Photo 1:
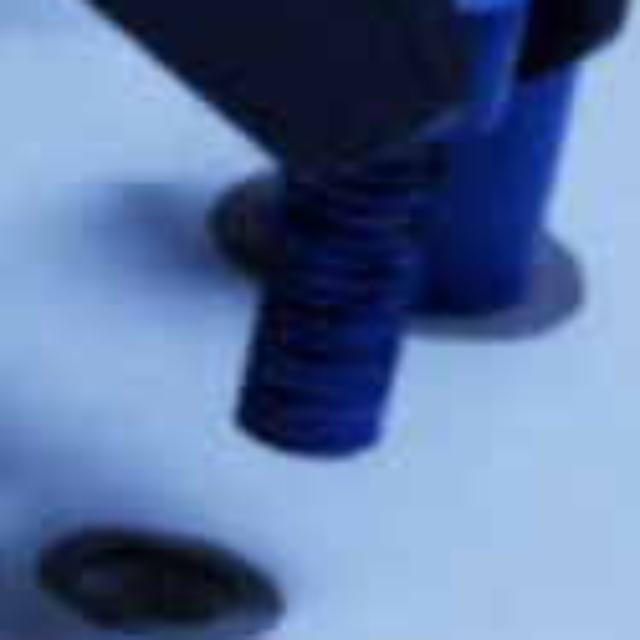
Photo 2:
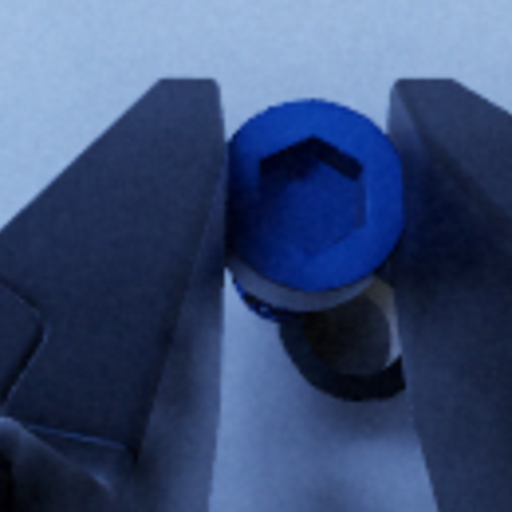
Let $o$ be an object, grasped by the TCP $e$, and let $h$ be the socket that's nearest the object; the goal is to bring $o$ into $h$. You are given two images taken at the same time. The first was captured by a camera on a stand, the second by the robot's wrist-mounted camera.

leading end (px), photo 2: [280, 271]
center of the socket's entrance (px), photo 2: [356, 322]
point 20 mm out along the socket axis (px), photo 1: [232, 255]
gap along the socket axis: 9 mm
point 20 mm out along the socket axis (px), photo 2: [390, 283]
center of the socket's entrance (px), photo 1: [161, 585]

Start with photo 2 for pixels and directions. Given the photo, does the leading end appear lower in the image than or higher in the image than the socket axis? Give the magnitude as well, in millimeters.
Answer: higher, 3 mm

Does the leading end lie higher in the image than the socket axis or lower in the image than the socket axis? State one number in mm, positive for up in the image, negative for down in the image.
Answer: 3
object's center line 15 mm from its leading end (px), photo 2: [295, 233]
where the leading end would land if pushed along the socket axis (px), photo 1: [275, 567]
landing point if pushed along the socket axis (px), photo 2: [272, 288]
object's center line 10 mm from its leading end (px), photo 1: [344, 263]
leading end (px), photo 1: [306, 428]
